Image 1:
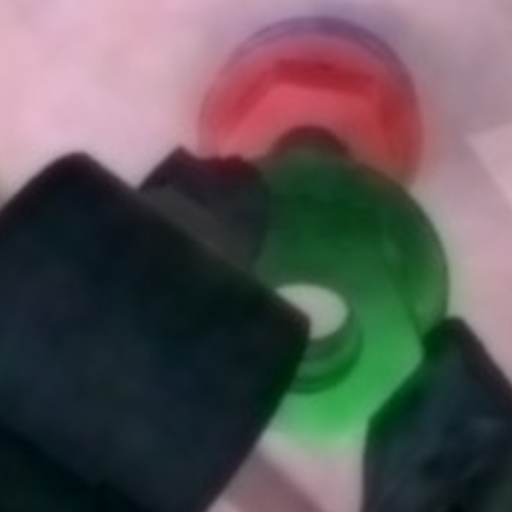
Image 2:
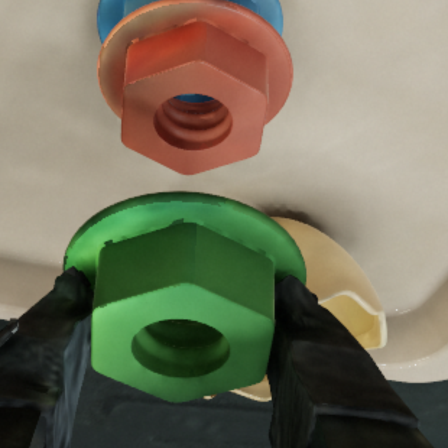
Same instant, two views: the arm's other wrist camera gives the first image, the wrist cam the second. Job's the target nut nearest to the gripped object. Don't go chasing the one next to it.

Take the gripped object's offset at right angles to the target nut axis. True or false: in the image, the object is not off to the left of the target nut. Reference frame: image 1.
False

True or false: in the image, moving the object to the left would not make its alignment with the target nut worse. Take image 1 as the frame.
False

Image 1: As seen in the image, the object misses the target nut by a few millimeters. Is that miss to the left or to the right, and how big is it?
To the left, 1.1 mm

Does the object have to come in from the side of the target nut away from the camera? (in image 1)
Yes

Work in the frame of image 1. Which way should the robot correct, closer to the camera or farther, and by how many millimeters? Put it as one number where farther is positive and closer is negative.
-1.9 mm
